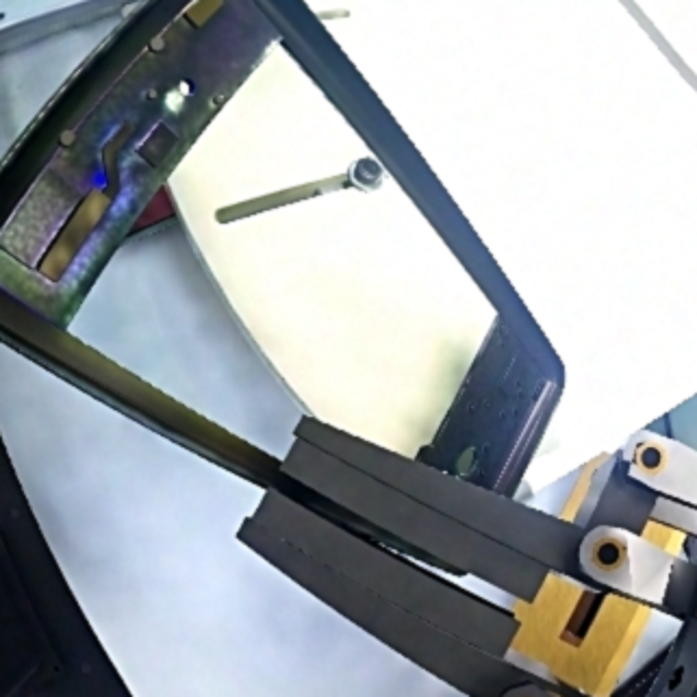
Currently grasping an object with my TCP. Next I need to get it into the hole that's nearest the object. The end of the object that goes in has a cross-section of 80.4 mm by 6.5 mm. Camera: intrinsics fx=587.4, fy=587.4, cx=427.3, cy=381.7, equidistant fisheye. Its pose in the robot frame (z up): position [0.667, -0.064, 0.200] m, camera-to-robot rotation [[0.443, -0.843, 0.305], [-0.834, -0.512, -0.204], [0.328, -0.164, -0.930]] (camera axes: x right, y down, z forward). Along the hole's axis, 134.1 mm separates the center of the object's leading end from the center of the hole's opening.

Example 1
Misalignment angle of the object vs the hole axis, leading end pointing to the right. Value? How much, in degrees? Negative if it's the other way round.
-1
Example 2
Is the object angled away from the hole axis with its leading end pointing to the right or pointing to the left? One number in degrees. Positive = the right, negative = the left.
-1
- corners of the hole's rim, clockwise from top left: (632, 490), (650, 496), (582, 639), (564, 630)
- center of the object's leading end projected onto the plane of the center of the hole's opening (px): (612, 571)
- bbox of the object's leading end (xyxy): [462, 382, 567, 569]
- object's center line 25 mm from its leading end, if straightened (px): (485, 441)
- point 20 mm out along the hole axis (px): (599, 553)
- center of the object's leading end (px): (517, 473)
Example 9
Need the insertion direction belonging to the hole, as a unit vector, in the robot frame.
[0.00, -0.83, -0.56]
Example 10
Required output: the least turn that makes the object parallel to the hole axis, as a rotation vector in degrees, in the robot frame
[-3, 2, -3]
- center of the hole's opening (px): (609, 563)
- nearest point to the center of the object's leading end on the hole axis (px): (512, 461)
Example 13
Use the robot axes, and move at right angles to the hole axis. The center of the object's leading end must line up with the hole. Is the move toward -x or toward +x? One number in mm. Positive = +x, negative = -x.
3.5
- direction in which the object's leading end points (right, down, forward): [0.49, 0.46, 0.74]
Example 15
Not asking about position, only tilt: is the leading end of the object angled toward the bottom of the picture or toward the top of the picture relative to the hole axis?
up
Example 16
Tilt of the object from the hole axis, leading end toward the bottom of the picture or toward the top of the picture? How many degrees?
4° up
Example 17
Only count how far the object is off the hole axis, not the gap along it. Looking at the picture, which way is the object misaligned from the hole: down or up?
Down
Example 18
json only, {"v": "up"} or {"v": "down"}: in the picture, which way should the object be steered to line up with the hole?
{"v": "up"}
